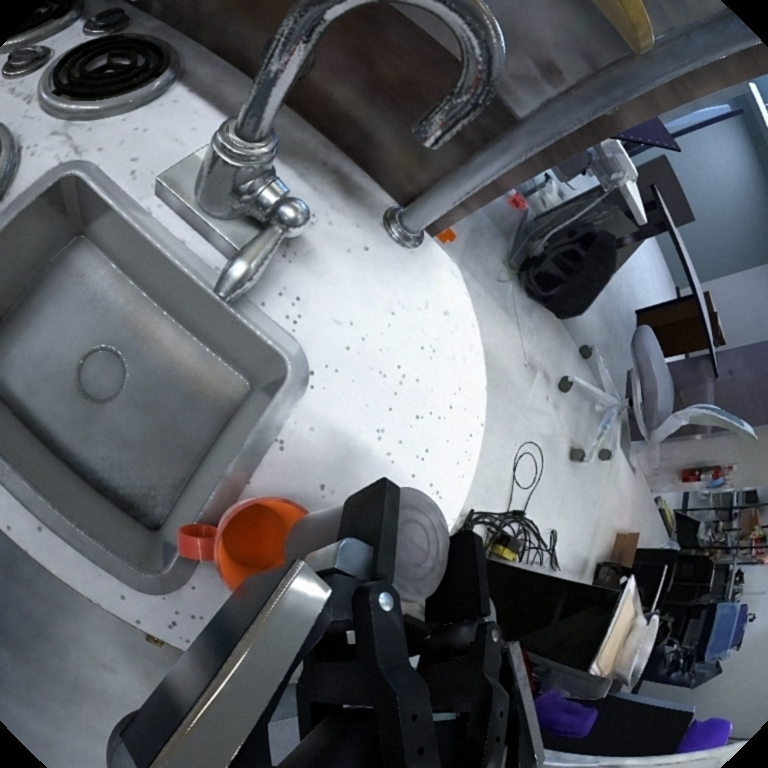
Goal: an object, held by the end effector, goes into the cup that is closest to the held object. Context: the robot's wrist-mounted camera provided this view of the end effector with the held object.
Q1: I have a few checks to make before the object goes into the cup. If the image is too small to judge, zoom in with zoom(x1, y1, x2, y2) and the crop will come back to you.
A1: zoom(120, 390, 480, 750)
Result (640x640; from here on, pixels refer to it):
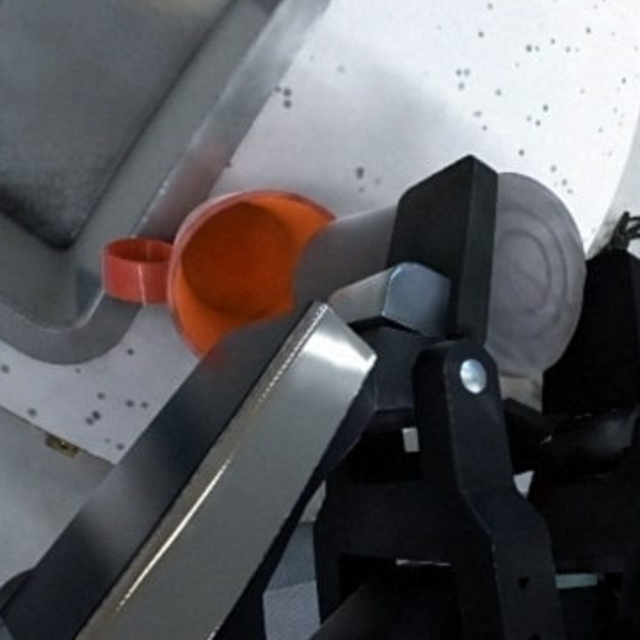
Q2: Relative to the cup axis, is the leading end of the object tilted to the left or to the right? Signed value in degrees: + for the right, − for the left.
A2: -10
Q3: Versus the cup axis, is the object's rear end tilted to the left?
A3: no
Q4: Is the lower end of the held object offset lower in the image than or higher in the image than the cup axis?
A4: higher
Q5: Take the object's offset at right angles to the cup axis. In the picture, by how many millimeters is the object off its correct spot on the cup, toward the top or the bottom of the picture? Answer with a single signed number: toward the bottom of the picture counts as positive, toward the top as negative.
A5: -1 mm
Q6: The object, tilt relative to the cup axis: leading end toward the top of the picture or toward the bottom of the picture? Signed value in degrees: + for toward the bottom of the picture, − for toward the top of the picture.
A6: 16
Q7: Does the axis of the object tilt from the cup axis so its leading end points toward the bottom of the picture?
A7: yes
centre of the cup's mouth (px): (270, 291)
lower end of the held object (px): (360, 293)
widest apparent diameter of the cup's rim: 184 px
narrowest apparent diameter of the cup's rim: 177 px
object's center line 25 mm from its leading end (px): (416, 288)
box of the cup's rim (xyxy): [174, 198, 357, 377]
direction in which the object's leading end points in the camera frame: [-0.67, 0.41, 0.62]
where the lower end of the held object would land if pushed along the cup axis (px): (341, 280)
